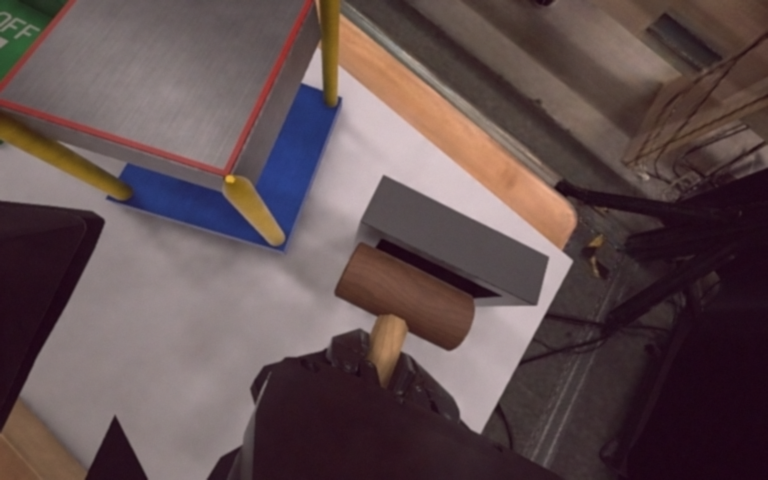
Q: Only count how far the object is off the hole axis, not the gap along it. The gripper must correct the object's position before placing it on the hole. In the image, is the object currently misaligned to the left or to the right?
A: To the left
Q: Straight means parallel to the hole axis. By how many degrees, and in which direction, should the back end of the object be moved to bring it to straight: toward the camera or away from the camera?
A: 10°, away from the camera
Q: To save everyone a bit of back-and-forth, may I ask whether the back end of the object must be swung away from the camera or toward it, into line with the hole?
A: Away
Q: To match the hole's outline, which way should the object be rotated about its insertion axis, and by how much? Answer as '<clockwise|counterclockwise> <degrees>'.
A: clockwise 2
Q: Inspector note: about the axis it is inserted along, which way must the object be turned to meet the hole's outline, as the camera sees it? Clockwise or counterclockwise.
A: clockwise
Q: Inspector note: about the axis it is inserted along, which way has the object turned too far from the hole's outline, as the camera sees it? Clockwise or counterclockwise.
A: counterclockwise
